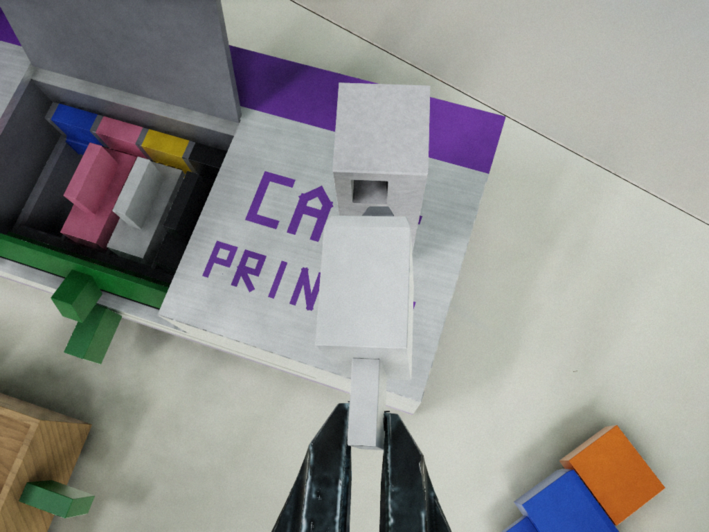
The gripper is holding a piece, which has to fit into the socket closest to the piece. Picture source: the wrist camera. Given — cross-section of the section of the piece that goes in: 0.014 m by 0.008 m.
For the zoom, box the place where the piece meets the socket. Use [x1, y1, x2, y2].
[250, 80, 550, 380]
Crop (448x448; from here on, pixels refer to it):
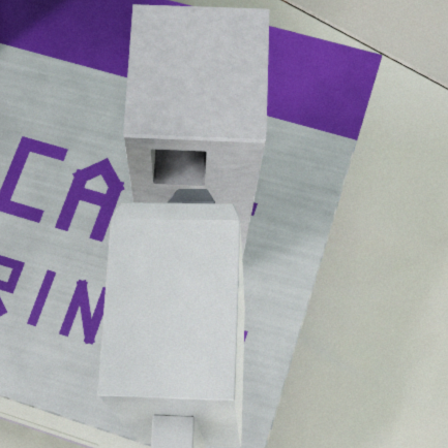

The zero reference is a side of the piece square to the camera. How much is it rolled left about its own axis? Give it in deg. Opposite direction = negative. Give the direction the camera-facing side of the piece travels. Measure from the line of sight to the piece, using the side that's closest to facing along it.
5

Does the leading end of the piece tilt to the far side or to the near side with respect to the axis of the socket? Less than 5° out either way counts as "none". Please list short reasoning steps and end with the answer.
If it were straight, the piece would be seen about 68° from end-on
It's seen about 67° from end-on
Its tail end leans 68 - 67 = 1° to the near side, so its leading end points to the far side
Answer: none

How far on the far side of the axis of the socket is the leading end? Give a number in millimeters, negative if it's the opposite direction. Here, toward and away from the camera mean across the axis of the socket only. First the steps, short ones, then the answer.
Leading end at (194, 200), socket at (178, 168)
Gap along the axis ≈ 9.9 mm
Pushed straight in, it lands at (197, 149)
Its miss has a component of 20.0 px to the near side
Scale that way ≈ 2.25 px/mm
Offset = 20.0 / 2.25 = 8.9 mm
Answer: -8.9

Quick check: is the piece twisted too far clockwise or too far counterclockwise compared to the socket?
counterclockwise

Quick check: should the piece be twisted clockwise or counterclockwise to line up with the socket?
clockwise

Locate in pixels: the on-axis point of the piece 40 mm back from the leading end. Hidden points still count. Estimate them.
(184, 428)

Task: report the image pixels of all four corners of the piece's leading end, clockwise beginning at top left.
(173, 186), (211, 186), (214, 214), (179, 213)

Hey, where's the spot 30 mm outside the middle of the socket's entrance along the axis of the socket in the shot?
(170, 322)

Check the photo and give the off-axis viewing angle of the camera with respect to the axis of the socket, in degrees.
66°
